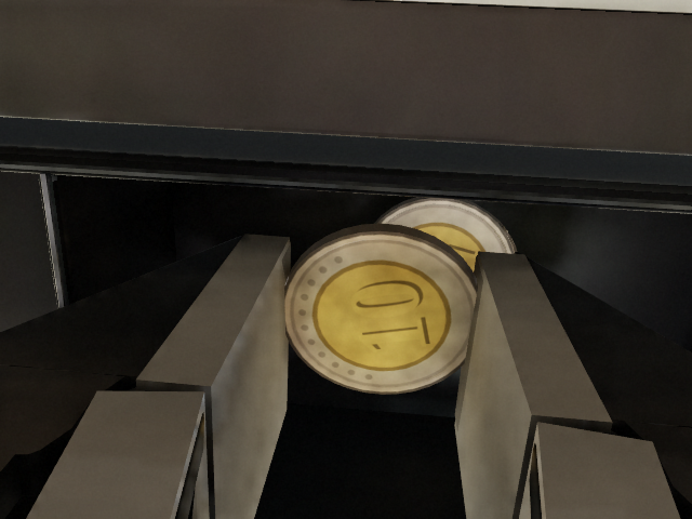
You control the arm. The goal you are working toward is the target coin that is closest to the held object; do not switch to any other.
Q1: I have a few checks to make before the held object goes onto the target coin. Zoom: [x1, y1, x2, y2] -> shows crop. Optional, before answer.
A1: [180, 40, 610, 470]
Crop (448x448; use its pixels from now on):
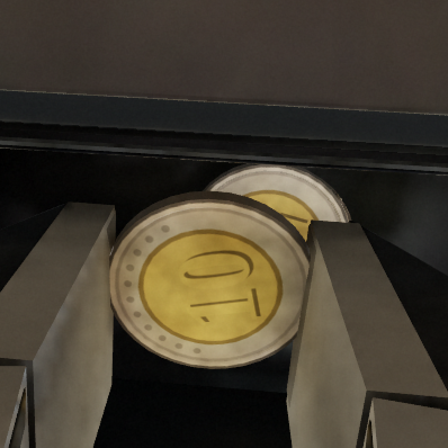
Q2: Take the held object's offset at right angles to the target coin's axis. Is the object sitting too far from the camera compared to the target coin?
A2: No
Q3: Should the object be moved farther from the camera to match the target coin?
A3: Yes
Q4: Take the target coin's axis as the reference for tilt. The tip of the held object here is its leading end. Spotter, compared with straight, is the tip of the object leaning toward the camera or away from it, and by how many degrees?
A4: Toward the camera, 11°
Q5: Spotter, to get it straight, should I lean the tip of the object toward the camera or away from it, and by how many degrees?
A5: Away from the camera, 11°
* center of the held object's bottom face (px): (210, 281)
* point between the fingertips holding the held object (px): (204, 309)
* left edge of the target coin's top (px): (183, 245)
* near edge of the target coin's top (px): (265, 163)
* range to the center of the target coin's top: 10.6 cm
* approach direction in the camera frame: [0.09, -0.36, 0.93]
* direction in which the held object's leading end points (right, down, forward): [0.09, -0.53, 0.84]
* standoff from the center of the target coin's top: 22.5 mm
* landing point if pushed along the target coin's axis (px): (215, 220)
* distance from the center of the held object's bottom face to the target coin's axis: 9.2 mm
